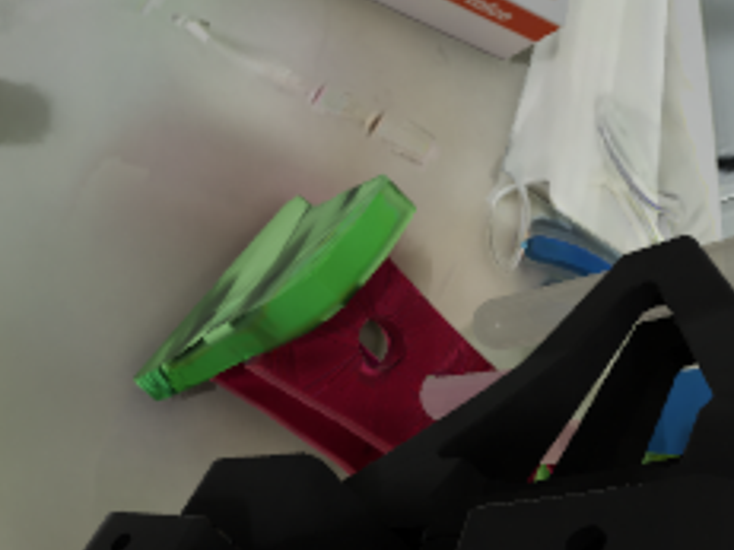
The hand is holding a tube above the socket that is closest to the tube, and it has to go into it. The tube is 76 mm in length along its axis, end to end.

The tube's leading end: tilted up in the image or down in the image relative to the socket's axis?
Down
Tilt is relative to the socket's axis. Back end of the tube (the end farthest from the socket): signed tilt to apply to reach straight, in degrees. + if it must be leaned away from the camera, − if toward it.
-19°
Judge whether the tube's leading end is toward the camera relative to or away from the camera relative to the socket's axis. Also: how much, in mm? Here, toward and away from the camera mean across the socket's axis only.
Away, 5 mm
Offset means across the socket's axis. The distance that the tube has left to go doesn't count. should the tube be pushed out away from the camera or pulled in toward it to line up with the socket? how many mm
pulled in toward the camera, 5 mm
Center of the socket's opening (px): (383, 342)
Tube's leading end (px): (477, 328)
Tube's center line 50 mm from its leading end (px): (703, 275)
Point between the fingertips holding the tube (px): (672, 272)
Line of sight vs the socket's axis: 30 degrees
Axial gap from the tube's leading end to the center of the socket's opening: 31 mm
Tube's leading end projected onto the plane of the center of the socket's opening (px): (400, 339)
